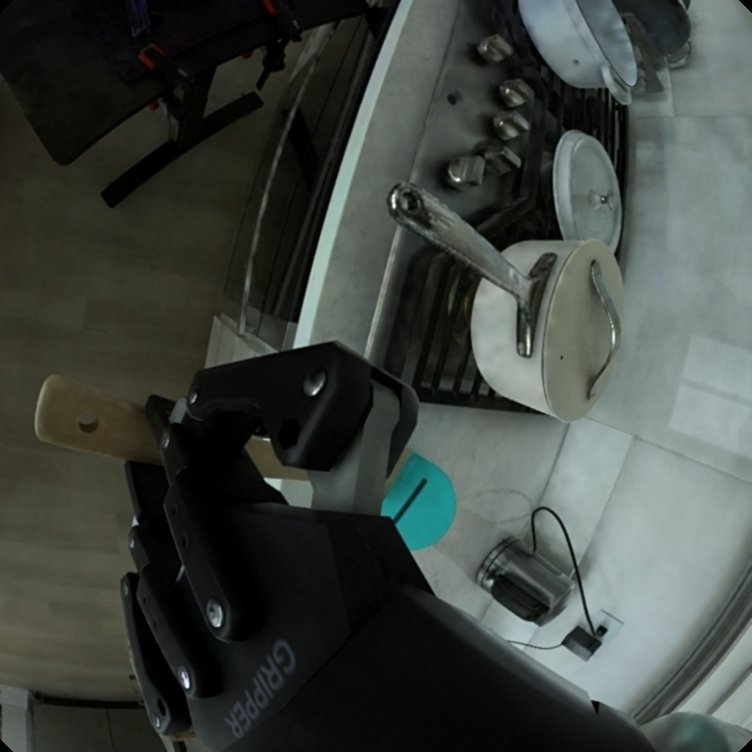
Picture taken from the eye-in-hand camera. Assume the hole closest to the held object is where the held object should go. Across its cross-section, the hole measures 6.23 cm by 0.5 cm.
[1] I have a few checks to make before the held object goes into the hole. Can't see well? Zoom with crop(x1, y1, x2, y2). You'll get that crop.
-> crop(210, 350, 470, 610)
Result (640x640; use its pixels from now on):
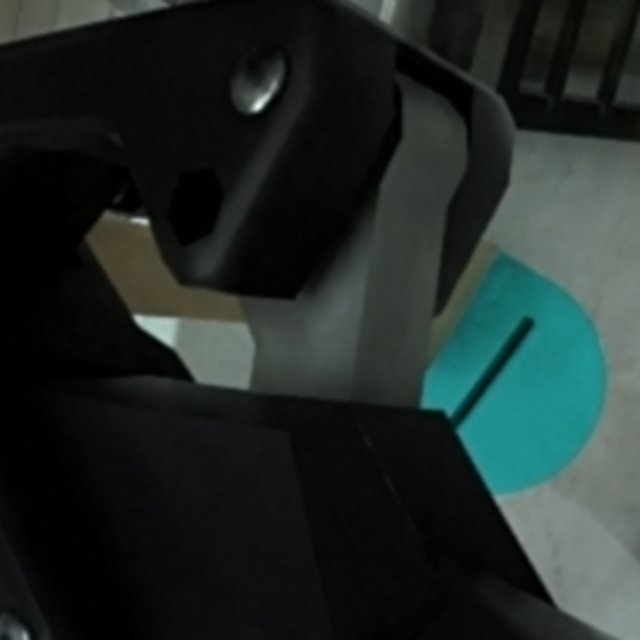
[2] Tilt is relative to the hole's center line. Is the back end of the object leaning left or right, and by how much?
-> Left, 14.7°
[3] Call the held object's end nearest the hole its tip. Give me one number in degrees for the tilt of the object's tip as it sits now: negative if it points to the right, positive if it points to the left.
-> -14.7°
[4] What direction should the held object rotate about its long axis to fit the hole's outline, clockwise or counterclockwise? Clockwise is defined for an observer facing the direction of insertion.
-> clockwise
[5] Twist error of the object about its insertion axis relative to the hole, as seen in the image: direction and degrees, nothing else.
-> counterclockwise 3.8°
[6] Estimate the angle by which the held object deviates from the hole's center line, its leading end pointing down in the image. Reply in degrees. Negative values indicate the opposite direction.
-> 1.1
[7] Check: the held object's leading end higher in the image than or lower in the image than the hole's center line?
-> higher
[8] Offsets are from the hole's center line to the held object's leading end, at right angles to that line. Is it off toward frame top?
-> Yes
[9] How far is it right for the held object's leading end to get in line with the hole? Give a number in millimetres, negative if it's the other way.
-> 7
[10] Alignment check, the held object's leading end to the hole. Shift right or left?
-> right
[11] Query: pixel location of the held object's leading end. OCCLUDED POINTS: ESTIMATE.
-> [462, 309]
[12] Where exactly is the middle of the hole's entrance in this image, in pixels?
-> [485, 380]
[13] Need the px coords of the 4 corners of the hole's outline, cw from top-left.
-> [525, 314], [536, 321], [445, 444], [435, 436]
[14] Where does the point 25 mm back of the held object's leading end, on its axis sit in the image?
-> [435, 306]
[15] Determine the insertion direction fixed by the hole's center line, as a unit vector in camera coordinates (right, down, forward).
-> [0.22, 0.29, 0.93]
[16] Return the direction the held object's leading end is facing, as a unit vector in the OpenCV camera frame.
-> [0.46, 0.28, 0.84]
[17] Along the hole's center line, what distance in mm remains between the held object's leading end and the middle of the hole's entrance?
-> Hard to tell when looking along the axis: probably 3 to 40 mm. A look from the side would help.
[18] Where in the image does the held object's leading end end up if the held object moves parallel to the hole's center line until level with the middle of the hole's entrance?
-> [467, 310]
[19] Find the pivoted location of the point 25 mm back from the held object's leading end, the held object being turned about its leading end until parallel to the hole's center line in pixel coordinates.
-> [451, 307]
